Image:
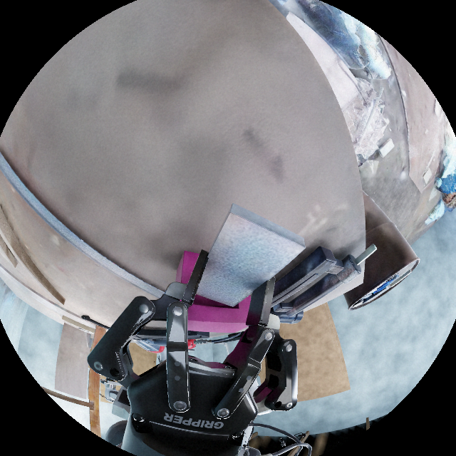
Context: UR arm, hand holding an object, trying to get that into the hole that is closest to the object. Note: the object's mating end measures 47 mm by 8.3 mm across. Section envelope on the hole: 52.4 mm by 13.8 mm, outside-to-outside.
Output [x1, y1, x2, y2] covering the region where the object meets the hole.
[170, 170, 340, 340]
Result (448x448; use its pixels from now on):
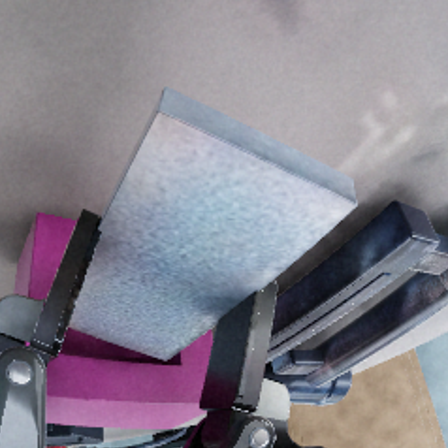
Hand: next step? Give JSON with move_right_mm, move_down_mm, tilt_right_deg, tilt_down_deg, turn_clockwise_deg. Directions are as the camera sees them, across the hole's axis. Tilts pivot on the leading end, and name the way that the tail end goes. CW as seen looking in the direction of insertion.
{"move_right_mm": 6.2, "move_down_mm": 1.2, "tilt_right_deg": 3, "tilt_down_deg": -4, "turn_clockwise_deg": -14}
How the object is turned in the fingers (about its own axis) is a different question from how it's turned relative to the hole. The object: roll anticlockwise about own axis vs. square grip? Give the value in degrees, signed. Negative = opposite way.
-0.3
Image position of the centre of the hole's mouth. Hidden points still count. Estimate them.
(121, 345)
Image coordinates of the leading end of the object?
(112, 333)
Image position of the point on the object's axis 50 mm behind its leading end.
(162, 278)
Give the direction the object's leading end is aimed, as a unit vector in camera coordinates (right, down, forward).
[-0.36, 0.64, 0.67]
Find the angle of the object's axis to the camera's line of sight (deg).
25.6 degrees
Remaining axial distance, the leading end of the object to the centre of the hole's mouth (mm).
7 mm
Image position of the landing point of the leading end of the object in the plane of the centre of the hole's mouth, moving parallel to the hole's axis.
(106, 340)
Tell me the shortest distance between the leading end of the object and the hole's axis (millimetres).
6 mm
